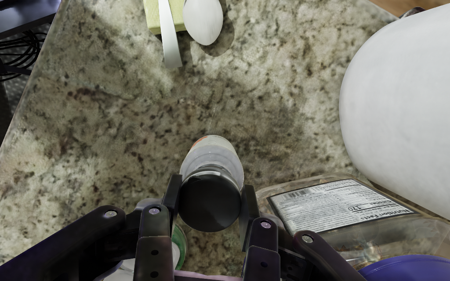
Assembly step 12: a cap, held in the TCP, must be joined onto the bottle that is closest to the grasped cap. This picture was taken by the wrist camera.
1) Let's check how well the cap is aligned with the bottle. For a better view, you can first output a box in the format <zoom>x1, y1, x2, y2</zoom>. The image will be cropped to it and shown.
<zoom>150, 150, 250, 250</zoom>
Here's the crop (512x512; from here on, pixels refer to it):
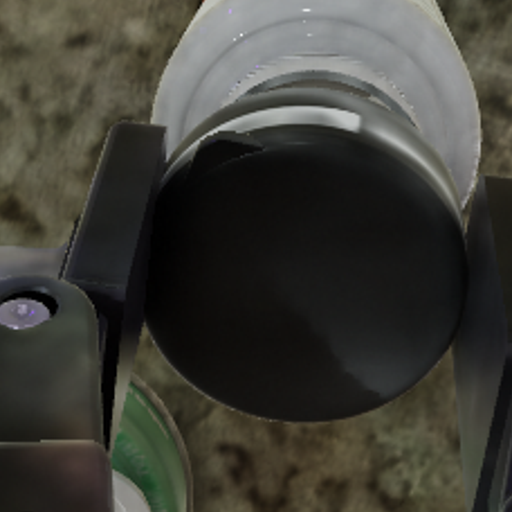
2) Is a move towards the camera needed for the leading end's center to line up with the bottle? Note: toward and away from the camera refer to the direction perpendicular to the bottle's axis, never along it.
Yes
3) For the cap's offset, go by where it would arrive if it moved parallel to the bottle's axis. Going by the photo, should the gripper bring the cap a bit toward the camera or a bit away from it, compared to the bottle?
A bit toward the camera, 3.5 mm.
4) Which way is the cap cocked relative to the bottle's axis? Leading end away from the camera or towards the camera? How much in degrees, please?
Towards, 12.3°
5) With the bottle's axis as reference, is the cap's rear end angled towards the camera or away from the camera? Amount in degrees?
Away, 12.3°
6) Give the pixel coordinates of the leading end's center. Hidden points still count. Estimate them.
(307, 226)
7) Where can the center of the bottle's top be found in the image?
(314, 187)
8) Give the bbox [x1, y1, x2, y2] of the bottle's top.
[193, 70, 433, 302]
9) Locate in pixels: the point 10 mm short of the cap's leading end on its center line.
(303, 271)
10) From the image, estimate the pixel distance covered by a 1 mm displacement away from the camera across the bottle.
7.3
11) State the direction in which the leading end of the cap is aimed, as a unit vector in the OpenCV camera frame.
[0.00, -0.33, 0.94]
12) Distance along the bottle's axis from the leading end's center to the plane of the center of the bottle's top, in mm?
5.3 mm
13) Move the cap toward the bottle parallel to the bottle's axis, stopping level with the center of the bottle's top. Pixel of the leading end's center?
(308, 213)
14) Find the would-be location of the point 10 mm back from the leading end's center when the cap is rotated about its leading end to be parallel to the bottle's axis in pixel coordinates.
(306, 255)
